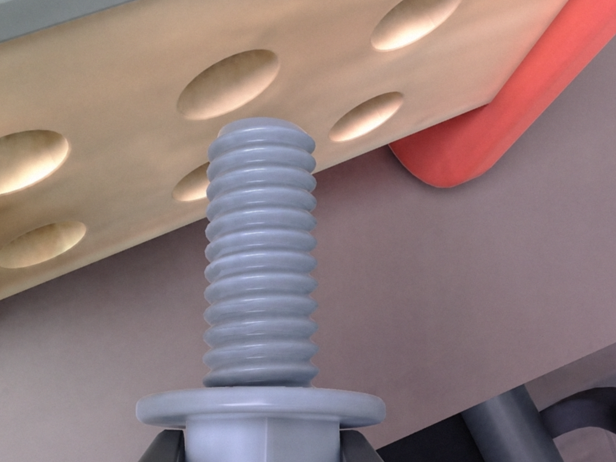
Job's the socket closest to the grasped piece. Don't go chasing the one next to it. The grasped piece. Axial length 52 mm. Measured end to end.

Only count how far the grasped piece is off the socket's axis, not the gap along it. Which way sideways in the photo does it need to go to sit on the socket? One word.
left
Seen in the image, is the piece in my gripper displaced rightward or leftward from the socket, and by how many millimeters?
Rightward, 1.2 mm
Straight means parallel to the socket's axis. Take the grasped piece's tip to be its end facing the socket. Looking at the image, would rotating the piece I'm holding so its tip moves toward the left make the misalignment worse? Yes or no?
No
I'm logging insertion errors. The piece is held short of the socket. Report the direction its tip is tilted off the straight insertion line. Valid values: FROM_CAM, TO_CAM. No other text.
FROM_CAM
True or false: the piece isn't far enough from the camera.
True
